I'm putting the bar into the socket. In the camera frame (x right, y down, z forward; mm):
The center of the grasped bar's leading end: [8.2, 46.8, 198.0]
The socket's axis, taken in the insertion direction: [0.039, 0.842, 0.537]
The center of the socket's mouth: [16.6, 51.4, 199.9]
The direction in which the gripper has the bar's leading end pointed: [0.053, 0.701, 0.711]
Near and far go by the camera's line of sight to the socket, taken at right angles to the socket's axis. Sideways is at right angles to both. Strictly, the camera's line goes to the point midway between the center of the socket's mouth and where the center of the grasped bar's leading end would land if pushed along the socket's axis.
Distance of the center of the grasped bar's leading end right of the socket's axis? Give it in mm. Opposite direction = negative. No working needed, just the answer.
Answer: -8.2
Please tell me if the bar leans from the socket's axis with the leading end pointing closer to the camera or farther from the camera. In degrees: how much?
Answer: 13° farther
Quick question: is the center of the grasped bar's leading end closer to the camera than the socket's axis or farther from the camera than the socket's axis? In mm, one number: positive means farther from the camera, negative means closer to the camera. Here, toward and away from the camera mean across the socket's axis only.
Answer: 0.5
